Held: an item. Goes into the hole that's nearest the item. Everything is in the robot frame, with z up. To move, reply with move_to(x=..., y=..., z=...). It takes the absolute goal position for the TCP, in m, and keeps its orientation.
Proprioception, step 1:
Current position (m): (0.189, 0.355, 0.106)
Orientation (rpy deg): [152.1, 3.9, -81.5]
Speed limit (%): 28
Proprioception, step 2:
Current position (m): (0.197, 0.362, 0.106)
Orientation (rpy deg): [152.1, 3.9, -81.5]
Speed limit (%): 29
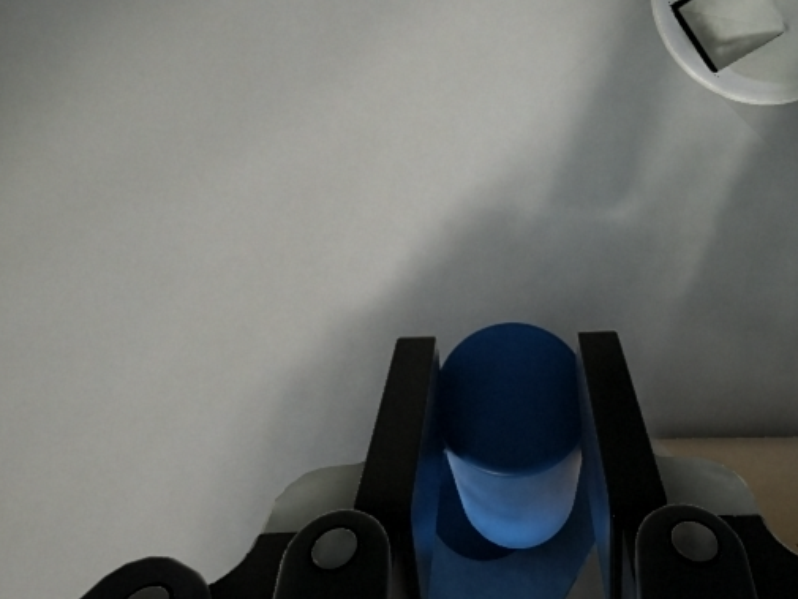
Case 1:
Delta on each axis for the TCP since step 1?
(0.008, 0.007, 0.000)
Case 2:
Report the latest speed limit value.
29%
